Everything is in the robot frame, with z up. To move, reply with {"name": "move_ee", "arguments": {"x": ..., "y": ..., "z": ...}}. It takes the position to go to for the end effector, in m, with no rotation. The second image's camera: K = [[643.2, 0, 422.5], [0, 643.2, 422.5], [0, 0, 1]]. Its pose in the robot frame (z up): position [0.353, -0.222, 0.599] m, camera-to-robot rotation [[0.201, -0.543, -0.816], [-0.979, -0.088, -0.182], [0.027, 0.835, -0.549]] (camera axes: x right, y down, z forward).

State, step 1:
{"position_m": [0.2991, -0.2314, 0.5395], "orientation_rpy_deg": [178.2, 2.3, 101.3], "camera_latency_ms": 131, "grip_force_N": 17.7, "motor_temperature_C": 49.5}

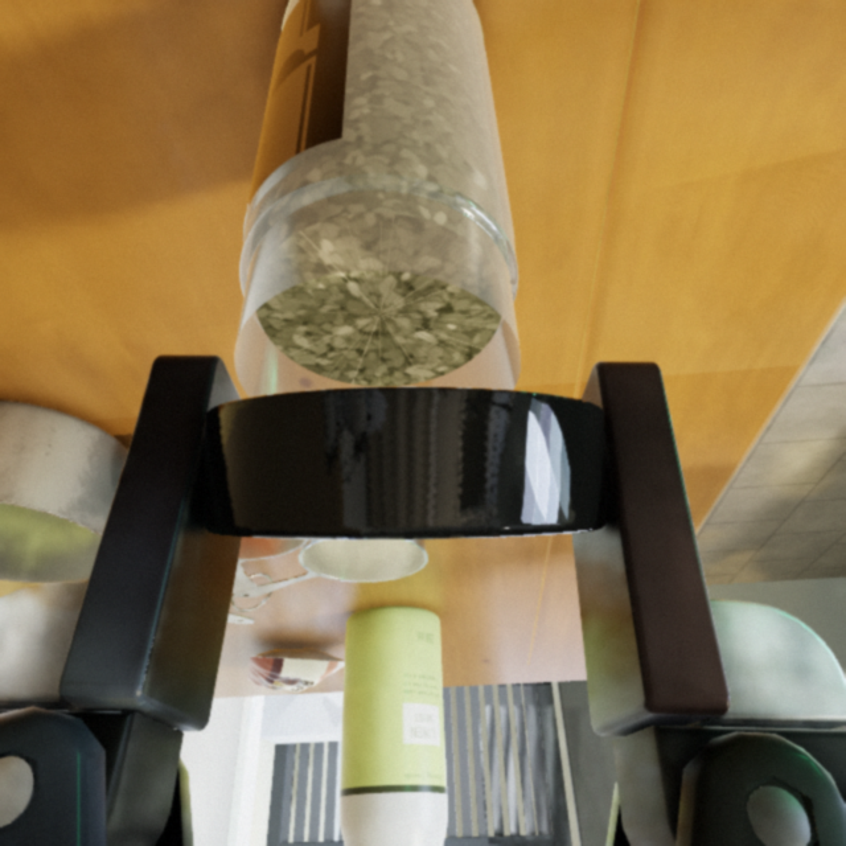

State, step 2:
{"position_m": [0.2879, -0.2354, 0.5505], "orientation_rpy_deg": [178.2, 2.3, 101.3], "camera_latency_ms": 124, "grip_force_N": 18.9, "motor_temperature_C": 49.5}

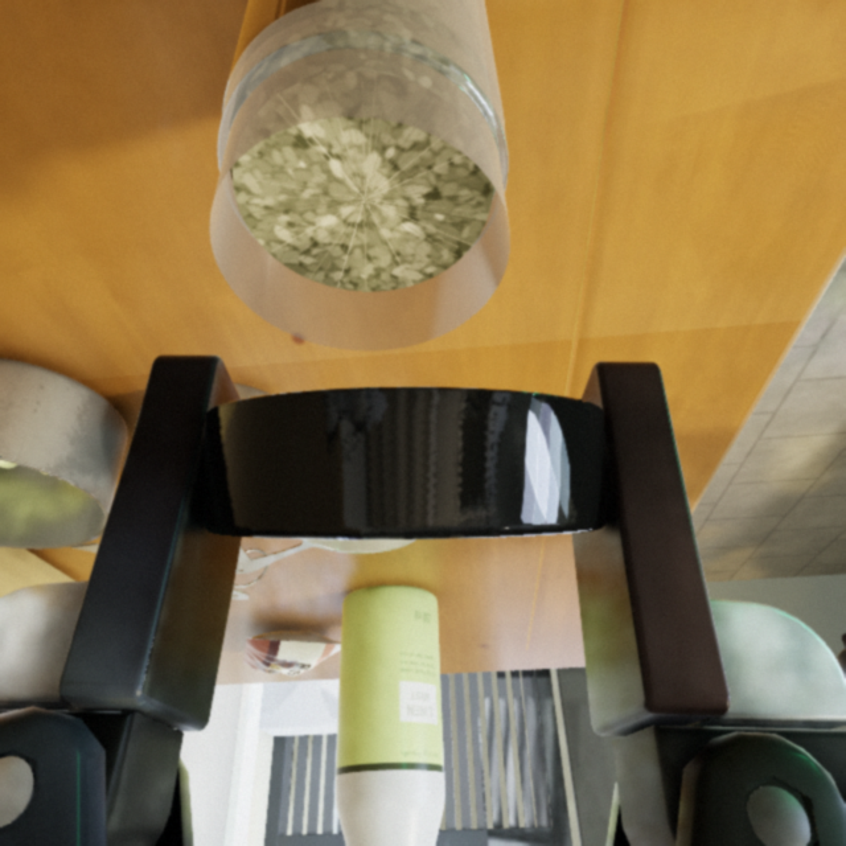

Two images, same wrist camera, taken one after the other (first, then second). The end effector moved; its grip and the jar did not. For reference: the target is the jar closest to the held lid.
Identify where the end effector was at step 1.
[0.2991, -0.2314, 0.5395]

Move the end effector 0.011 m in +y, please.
{"name": "move_ee", "arguments": {"x": 0.2879, "y": -0.2244, "z": 0.5505}}
